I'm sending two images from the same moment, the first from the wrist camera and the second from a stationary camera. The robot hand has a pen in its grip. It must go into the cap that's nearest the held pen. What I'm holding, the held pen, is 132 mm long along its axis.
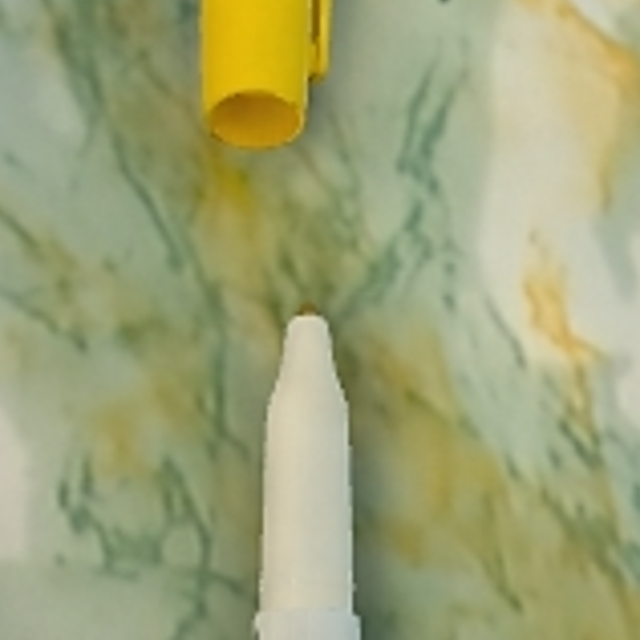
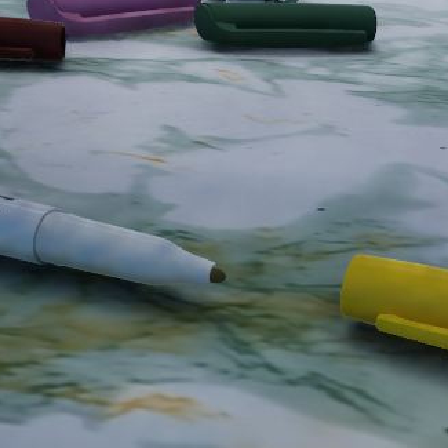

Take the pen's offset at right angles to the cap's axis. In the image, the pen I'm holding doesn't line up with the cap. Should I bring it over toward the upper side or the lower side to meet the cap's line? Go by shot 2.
upper
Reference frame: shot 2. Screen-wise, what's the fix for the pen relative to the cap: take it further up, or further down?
Take it further up on the screen.
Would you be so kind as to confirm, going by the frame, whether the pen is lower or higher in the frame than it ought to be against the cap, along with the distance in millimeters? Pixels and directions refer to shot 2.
Lower, 3 mm
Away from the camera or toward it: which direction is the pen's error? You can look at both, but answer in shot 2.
Toward the camera.
